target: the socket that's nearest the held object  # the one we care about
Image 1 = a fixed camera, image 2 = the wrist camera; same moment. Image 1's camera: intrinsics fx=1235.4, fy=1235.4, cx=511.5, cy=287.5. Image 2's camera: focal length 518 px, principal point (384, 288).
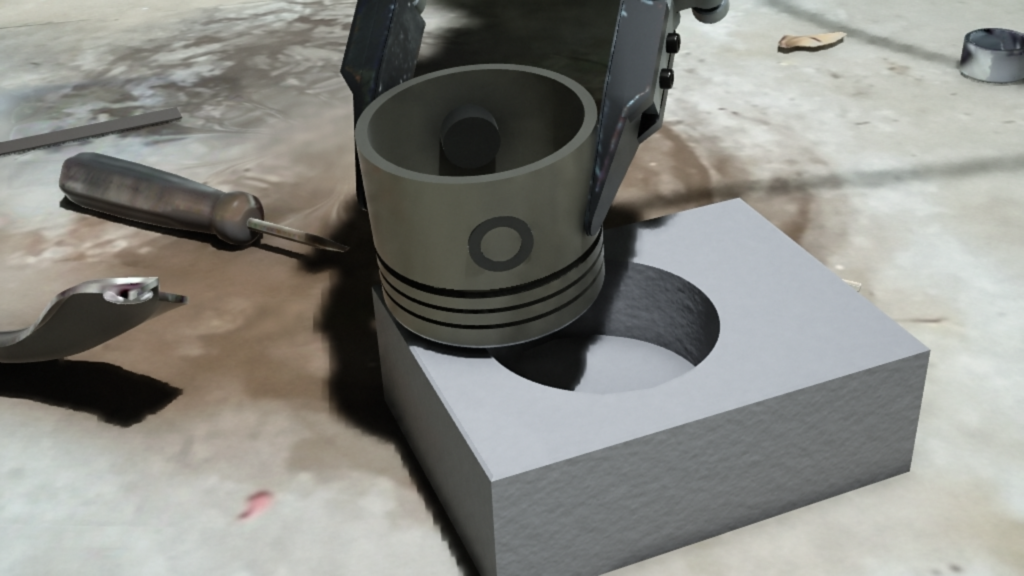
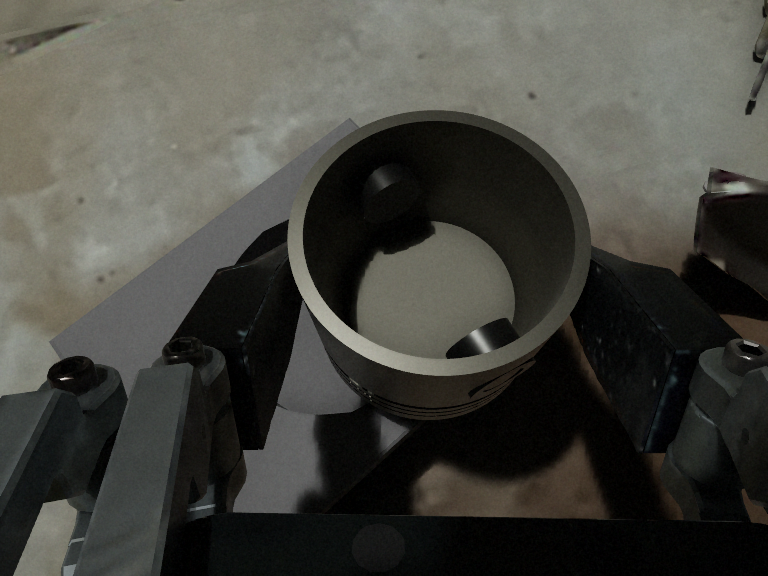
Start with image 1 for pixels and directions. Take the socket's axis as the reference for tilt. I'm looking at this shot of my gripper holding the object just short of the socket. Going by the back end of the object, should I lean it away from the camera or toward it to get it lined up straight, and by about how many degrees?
Away from the camera, 4.6°
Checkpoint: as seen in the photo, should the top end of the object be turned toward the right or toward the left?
right
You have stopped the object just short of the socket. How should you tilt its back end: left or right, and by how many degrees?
Right, 2.5°
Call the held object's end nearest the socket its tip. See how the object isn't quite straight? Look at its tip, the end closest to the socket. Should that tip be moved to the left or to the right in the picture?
Left
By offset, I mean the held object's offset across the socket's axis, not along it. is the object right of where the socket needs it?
no
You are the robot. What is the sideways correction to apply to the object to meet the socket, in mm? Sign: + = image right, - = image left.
+28.2 mm
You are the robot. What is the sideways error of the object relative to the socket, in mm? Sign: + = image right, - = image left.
-28.2 mm
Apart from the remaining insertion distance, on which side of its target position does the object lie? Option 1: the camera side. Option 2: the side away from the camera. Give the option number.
2
